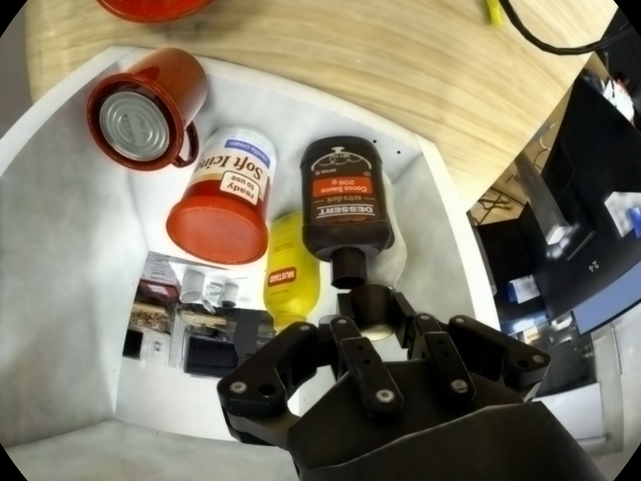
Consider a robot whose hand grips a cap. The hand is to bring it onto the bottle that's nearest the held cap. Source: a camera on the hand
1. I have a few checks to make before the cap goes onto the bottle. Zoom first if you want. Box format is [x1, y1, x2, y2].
[290, 250, 440, 400]
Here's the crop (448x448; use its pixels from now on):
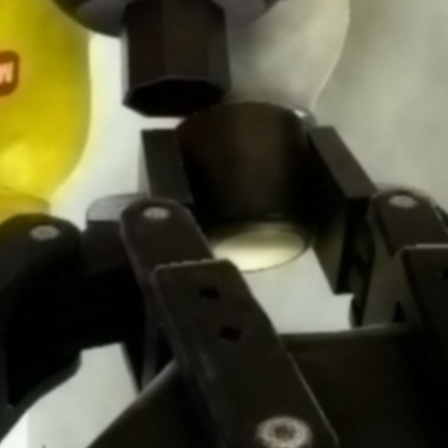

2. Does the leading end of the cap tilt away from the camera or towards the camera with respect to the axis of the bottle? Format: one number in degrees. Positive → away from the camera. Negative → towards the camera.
13

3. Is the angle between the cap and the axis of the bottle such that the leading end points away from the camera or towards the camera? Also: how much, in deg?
13° away

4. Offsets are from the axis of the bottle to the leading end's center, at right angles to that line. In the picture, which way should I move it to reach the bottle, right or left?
left

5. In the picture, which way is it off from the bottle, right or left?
right

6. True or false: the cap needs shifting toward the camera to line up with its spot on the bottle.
False

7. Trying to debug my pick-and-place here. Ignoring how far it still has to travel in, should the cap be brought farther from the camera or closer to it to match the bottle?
Farther
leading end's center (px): (236, 142)
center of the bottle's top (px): (176, 98)
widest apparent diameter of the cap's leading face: 143 px
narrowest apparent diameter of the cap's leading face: 77 px
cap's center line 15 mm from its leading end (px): (243, 201)
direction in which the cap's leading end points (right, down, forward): [0.00, -0.70, 0.72]
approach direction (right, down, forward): [0.00, -0.84, 0.54]
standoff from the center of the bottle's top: 14 mm
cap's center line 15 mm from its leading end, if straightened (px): (241, 207)
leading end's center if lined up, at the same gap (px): (179, 153)
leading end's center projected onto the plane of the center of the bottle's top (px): (231, 86)
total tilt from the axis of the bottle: 13°
